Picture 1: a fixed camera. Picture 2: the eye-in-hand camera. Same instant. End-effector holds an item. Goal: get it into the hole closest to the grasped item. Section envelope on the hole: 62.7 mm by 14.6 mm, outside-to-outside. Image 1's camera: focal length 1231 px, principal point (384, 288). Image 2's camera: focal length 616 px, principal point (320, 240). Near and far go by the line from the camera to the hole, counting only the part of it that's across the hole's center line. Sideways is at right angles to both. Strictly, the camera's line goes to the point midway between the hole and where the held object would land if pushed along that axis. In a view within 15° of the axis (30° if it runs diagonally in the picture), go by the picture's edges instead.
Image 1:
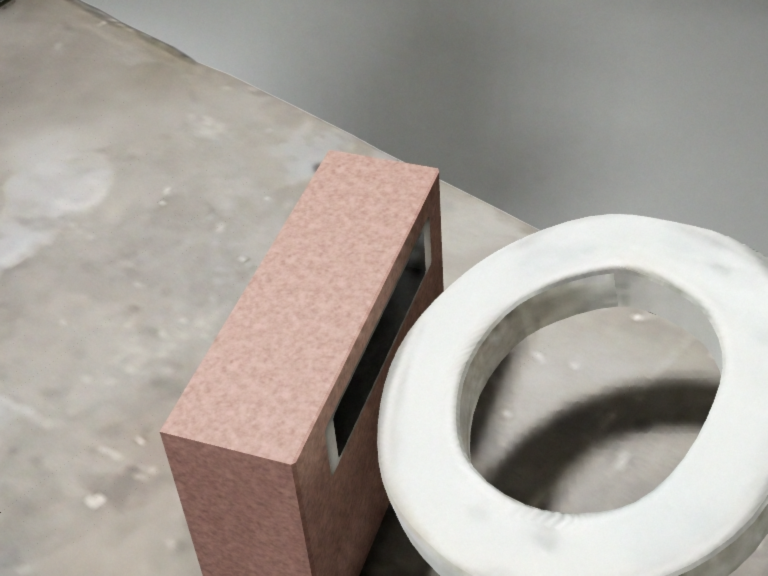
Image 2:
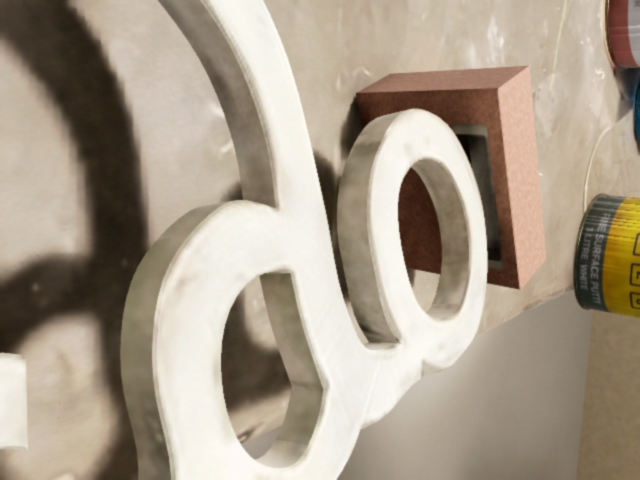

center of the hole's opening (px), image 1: (383, 338)
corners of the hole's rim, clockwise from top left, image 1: (423, 229), (425, 271), (338, 459), (332, 417)
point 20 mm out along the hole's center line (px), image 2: (456, 220)
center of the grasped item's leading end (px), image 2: (465, 193)
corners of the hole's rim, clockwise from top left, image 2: (454, 134), (485, 134), (501, 261), (472, 257)
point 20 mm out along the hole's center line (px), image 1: (465, 355)
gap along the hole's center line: 6.5 mm
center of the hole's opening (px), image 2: (478, 199)

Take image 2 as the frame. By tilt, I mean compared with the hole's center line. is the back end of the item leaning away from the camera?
no

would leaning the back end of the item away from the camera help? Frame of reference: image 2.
yes
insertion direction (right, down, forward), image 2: [0.63, -0.48, 0.61]

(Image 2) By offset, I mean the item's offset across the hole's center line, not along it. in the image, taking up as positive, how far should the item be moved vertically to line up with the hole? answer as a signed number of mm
-6.1 mm

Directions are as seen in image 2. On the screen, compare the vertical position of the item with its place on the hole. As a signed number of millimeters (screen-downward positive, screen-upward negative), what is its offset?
-6.1 mm

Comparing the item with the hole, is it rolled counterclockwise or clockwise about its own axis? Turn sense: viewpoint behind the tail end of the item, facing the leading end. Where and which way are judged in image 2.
counterclockwise

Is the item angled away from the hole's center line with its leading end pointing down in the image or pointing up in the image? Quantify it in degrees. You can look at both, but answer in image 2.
down, 0.2 degrees

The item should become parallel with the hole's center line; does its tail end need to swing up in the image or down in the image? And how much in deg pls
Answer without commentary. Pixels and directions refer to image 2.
down, 0.2 degrees
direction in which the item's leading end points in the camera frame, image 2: [0.56, -0.40, 0.72]
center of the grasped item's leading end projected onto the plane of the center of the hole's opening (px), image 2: (472, 187)
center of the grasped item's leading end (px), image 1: (401, 368)
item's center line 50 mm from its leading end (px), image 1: (610, 417)
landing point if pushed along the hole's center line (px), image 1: (375, 363)
